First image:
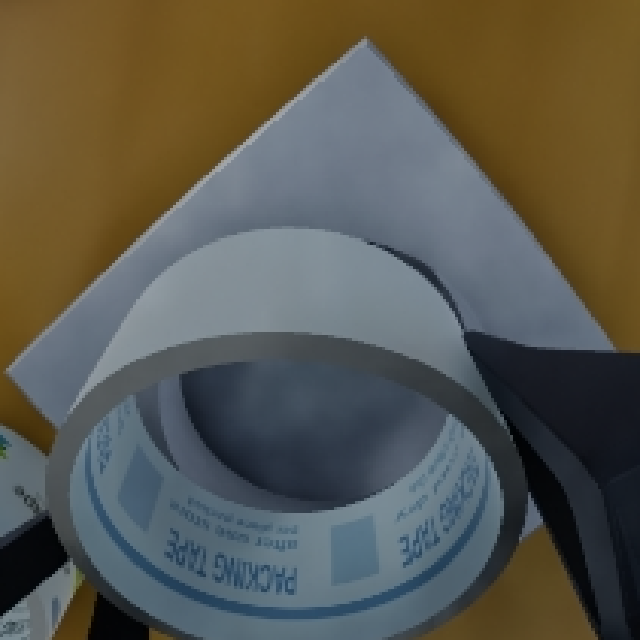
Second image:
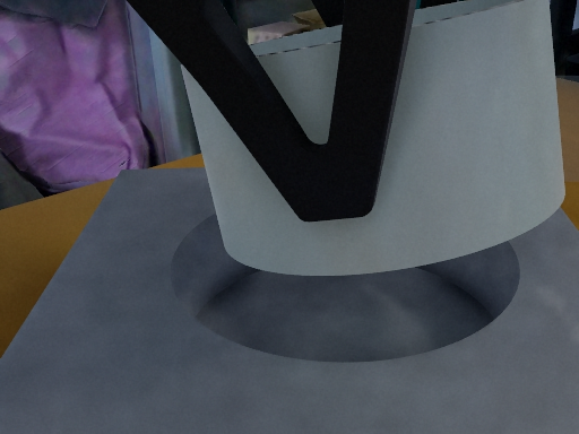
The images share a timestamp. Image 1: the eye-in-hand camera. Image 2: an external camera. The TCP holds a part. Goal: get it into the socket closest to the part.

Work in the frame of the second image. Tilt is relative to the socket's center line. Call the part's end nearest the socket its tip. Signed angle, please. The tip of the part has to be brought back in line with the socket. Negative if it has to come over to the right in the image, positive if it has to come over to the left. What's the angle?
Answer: 10°
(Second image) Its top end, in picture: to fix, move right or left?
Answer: right
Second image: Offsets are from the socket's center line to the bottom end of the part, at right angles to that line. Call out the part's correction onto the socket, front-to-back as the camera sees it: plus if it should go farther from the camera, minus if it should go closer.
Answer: -3.2 mm
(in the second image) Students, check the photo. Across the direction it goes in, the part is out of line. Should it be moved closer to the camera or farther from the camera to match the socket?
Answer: Closer
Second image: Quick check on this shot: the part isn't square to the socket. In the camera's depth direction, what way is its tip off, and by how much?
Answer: Toward the camera, 9°
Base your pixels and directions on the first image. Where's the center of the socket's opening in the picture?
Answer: (329, 409)
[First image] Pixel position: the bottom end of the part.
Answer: (291, 400)
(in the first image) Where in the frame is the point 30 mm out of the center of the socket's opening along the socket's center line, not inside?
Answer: (335, 462)
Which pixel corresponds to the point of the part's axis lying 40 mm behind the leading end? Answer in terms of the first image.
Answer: (284, 524)
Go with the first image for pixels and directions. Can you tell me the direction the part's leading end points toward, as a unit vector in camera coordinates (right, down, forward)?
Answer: [0.02, -0.34, 0.94]
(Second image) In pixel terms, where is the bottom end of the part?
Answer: (386, 206)
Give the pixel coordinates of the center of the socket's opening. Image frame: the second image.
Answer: (341, 253)
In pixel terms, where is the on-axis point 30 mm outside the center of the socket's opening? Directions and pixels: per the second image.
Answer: (340, 145)
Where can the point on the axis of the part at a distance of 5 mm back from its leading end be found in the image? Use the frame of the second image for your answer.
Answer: (383, 187)
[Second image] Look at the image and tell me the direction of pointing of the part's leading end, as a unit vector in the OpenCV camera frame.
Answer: [0.20, 0.94, 0.29]
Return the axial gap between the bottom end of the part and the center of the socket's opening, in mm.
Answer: 12.1 mm
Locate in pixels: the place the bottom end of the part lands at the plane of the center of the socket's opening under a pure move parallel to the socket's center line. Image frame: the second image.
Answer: (385, 247)
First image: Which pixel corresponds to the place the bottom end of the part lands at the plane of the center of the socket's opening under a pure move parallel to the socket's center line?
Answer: (292, 383)
